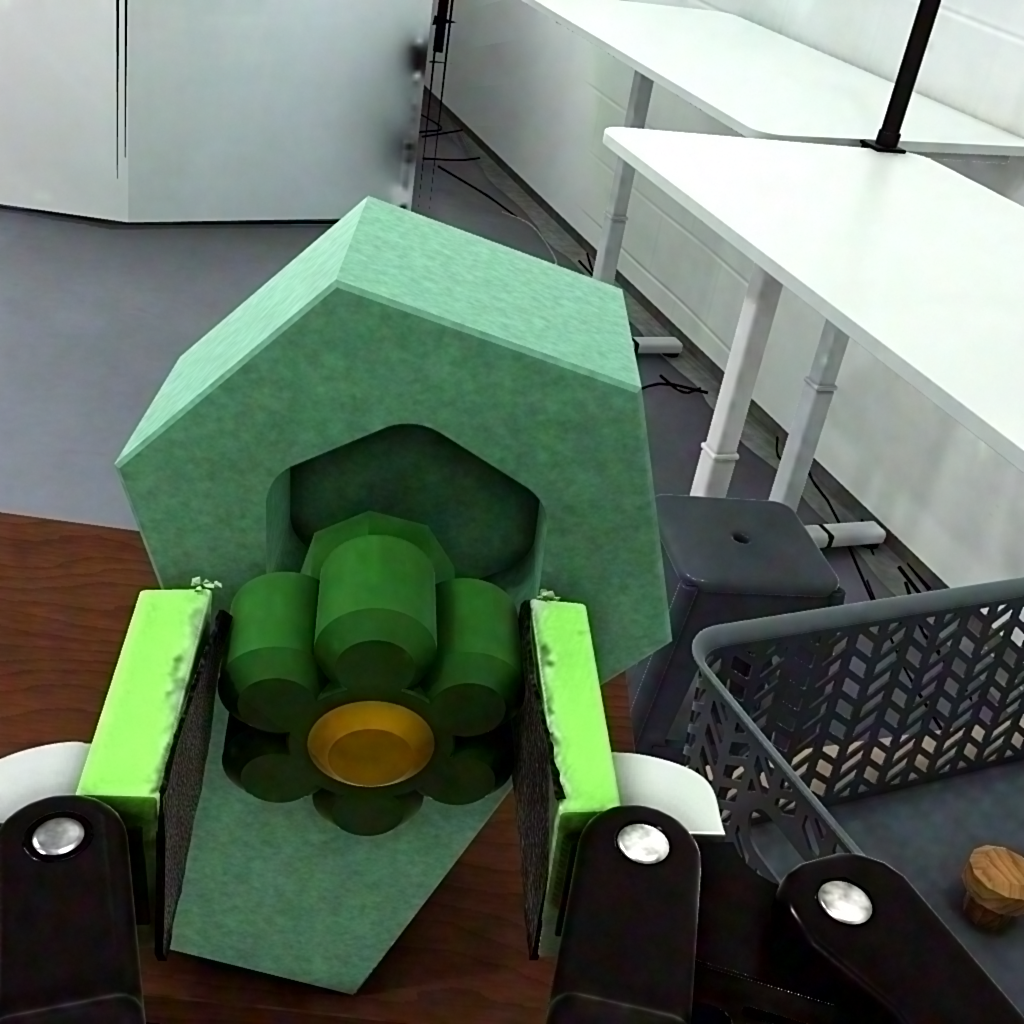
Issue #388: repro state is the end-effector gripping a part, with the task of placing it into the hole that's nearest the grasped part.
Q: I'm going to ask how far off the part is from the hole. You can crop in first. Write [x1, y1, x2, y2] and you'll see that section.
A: [80, 350, 700, 970]
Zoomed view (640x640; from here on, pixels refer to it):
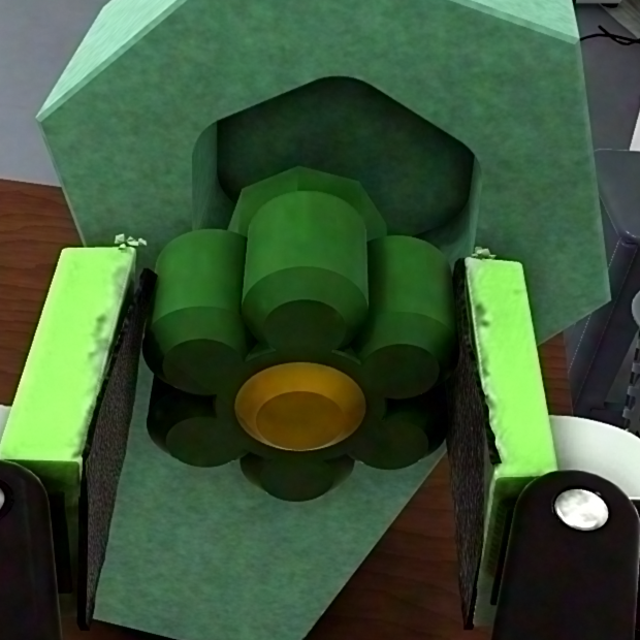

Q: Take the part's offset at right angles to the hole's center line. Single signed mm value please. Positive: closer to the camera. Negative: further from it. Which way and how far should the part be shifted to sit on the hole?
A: 1

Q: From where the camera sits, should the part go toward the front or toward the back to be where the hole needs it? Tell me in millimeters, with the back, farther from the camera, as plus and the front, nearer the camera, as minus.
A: -1 mm

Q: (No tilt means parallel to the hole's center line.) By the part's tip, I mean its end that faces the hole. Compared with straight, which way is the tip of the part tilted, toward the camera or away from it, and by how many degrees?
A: Toward the camera, 6.0°

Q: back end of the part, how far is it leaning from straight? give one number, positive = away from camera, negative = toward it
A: +6.0°

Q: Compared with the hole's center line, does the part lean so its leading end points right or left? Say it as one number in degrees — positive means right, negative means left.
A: -5.6

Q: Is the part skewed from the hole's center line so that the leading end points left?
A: yes
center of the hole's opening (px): (335, 215)
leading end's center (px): (306, 227)
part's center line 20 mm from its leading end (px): (303, 333)
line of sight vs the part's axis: 40.3°
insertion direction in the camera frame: [0.01, -0.51, 0.86]
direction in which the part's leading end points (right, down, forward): [-0.07, -0.61, 0.79]
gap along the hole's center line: 3 mm
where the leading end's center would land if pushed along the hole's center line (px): (308, 216)
